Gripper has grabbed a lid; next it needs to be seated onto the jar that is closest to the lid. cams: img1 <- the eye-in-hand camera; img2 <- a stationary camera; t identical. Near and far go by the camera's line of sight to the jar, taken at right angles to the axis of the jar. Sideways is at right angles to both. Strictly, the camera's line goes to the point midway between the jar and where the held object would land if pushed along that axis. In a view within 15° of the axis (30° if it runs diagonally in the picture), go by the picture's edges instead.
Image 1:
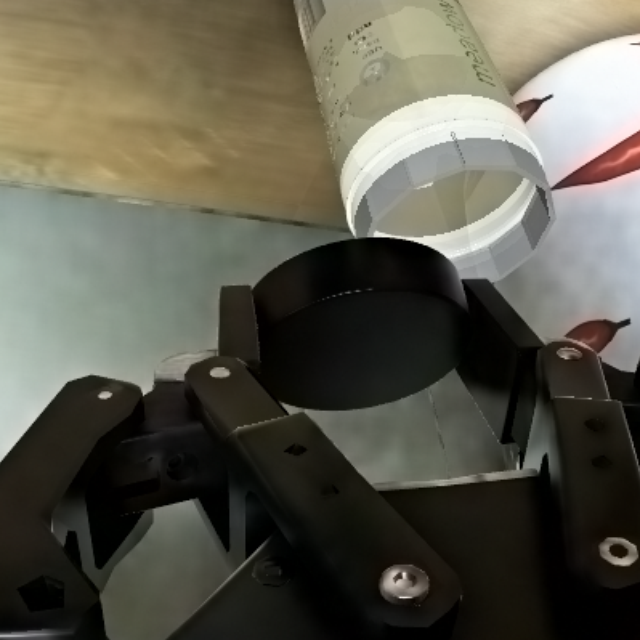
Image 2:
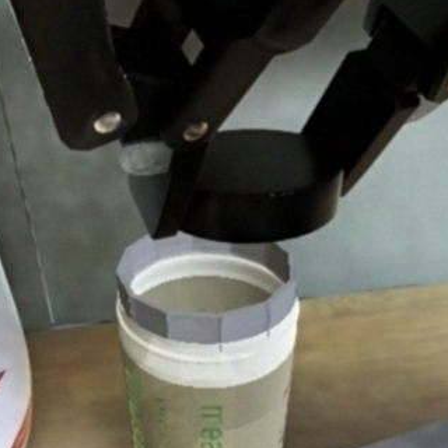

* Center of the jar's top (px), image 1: (461, 237)
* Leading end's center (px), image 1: (353, 309)
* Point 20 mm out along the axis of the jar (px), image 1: (486, 312)
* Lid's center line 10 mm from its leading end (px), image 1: (360, 346)
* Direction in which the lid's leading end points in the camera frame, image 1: [-0.04, -0.76, 0.65]
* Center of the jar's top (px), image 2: (203, 262)
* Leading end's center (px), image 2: (242, 200)
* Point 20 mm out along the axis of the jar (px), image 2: (202, 189)
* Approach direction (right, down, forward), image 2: [0.12, 0.85, 0.51]
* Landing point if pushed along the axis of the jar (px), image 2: (242, 212)
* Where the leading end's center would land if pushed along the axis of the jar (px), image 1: (350, 294)

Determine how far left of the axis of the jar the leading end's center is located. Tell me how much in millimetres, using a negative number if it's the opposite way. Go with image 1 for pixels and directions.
27

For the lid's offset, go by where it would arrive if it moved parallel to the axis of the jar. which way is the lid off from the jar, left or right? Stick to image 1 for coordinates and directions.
left

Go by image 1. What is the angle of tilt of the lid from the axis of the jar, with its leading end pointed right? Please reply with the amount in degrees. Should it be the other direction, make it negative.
1

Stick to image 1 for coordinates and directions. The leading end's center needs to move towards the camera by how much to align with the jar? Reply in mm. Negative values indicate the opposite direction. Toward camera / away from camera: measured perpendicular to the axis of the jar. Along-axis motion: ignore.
10

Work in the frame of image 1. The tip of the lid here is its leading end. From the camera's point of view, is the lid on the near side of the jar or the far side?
The far side.

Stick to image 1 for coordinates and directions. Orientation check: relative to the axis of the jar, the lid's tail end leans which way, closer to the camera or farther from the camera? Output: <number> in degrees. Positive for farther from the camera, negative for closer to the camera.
-1

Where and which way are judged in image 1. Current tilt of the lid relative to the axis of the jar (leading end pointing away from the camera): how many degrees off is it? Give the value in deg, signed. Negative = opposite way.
1

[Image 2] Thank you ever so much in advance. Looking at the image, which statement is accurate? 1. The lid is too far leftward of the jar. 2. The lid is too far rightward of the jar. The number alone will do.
2

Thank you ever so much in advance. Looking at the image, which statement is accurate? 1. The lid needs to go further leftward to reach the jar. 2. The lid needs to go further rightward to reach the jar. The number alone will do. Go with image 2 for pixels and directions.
1

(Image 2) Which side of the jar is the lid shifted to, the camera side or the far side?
The far side, 27 mm.

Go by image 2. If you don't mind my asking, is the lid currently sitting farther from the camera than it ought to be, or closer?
farther
